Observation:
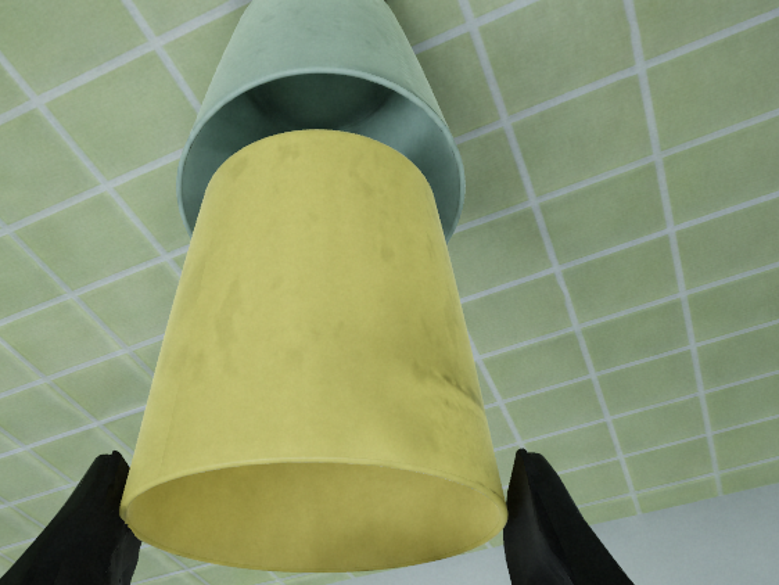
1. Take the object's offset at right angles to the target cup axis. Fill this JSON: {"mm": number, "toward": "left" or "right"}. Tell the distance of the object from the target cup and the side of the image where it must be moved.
{"mm": 0.7, "toward": "right"}
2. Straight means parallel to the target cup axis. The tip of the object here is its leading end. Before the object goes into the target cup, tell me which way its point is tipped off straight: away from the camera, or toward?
Toward
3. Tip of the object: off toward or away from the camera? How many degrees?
Toward, 13.6°
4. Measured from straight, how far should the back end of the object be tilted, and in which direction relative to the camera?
13.6°, toward the camera
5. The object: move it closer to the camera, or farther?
Farther
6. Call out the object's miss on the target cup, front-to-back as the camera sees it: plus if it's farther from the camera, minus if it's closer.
-5.4 mm
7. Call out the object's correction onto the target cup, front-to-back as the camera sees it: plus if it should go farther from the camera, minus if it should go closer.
+5.4 mm
